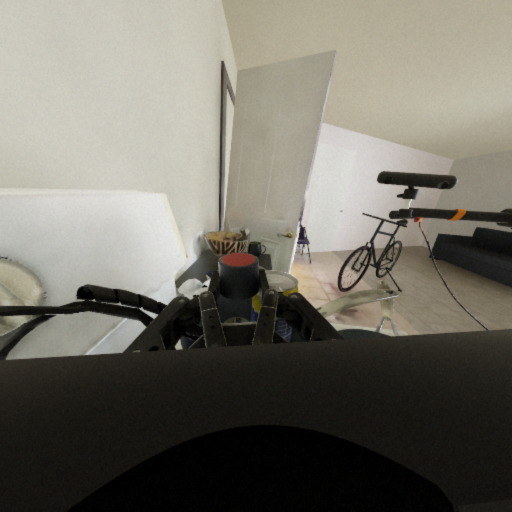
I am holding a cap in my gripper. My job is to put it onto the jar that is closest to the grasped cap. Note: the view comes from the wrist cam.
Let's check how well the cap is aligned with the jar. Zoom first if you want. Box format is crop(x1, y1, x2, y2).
crop(170, 230, 290, 350)
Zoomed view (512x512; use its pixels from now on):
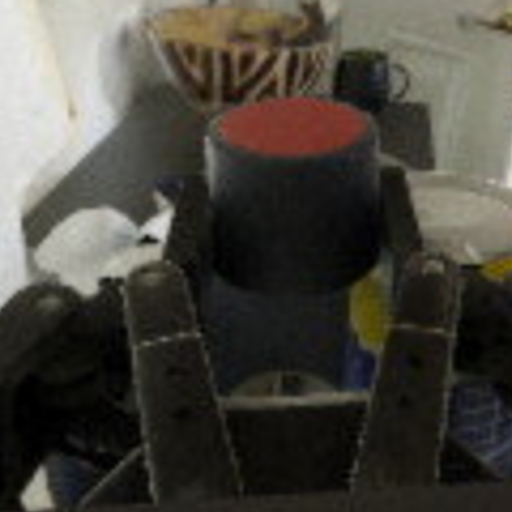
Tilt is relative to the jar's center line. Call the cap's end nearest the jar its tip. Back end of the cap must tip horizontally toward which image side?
Right
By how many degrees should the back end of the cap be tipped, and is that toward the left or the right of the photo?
4°, toward the right.
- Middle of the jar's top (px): (286, 409)
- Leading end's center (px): (296, 247)
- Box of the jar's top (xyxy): [224, 370, 347, 454]
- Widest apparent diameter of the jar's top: 123 px
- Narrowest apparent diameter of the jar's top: 84 px
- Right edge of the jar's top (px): (348, 411)
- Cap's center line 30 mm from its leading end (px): (293, 139)
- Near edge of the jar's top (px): (283, 454)
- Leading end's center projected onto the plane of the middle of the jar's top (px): (286, 405)
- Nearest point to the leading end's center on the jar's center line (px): (295, 250)
